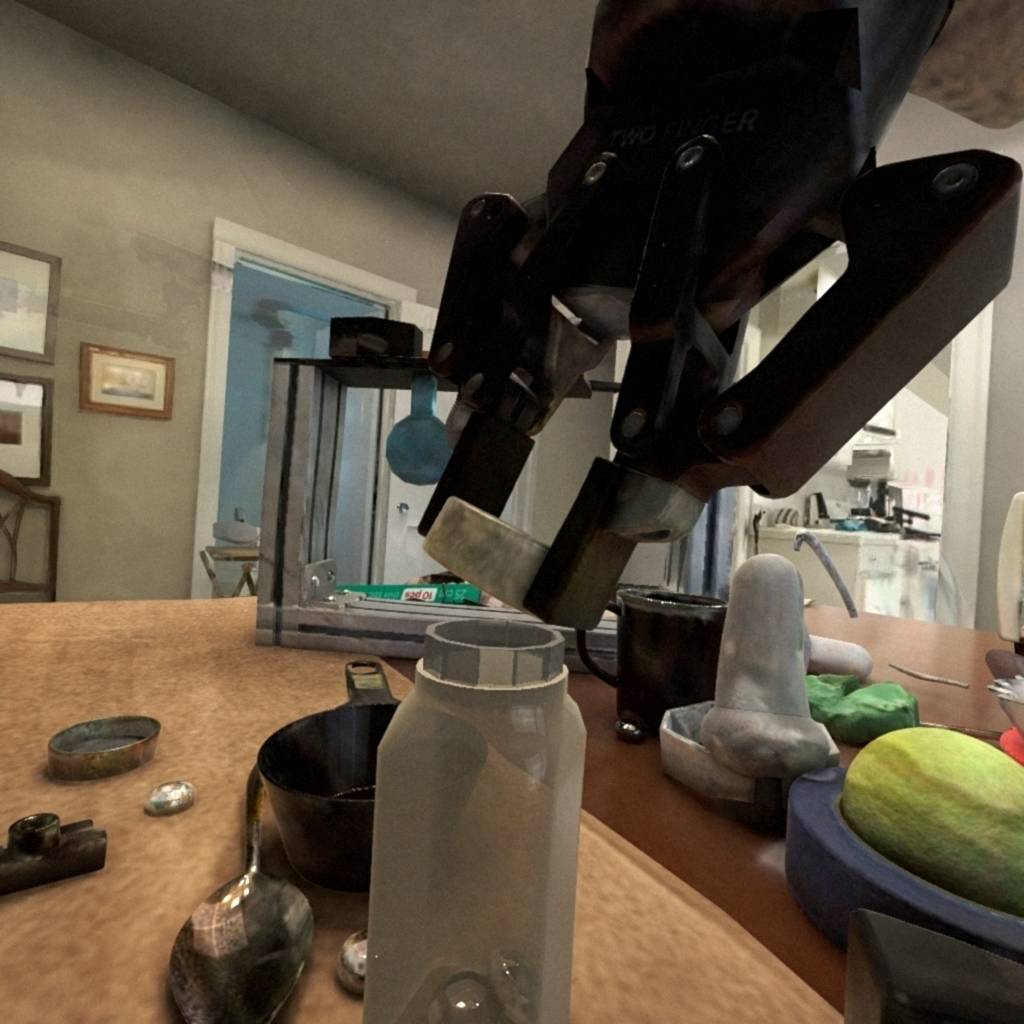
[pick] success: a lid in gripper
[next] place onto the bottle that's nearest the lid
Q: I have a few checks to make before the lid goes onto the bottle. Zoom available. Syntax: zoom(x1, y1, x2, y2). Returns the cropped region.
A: zoom(340, 480, 630, 770)
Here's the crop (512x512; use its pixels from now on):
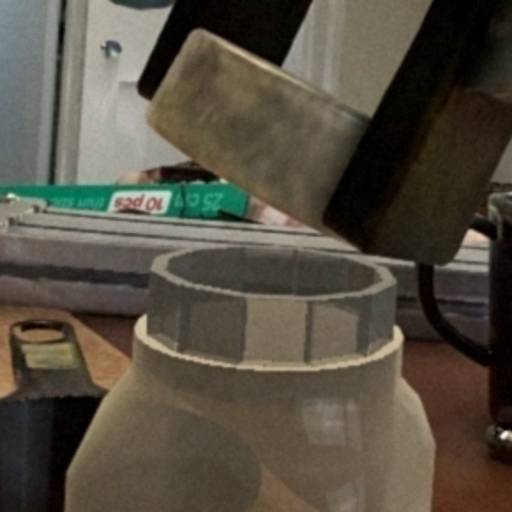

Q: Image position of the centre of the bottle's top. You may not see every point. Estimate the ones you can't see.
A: (273, 268)

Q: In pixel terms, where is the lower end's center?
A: (267, 187)

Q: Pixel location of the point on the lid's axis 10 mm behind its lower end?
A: (301, 126)

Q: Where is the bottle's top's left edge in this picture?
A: (150, 261)

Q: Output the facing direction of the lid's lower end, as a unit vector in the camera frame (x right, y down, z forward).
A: [-0.49, 0.87, -0.03]

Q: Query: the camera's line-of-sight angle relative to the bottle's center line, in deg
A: 77.9

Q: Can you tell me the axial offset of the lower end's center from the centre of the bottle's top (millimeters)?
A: 12

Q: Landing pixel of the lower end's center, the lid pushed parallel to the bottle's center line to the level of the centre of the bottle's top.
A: (262, 267)

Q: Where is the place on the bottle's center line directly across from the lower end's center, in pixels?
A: (278, 188)

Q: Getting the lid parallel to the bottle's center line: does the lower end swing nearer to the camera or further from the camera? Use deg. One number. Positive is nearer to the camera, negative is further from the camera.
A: -1.0

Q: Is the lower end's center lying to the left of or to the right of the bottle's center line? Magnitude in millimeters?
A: 2 mm left

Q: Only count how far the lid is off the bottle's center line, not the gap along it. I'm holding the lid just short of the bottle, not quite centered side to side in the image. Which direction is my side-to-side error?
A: Leftward.

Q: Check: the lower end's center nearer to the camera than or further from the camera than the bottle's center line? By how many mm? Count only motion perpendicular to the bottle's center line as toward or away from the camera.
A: 0 mm
